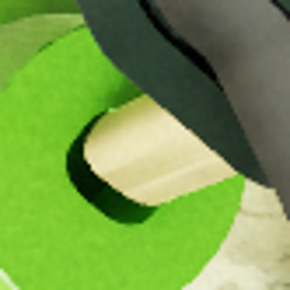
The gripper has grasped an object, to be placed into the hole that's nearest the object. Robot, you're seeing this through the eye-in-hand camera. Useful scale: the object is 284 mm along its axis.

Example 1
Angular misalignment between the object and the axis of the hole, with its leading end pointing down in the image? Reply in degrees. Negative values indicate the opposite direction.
14
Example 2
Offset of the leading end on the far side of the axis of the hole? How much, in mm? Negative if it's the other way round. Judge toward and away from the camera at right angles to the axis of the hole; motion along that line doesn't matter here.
-1
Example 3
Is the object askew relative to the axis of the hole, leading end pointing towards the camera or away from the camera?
Away
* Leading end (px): [135, 158]
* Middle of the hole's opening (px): [122, 168]
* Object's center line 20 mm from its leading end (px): [178, 139]
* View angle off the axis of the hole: 32 degrees
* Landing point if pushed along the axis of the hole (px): [121, 156]
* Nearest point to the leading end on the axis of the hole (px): [136, 170]
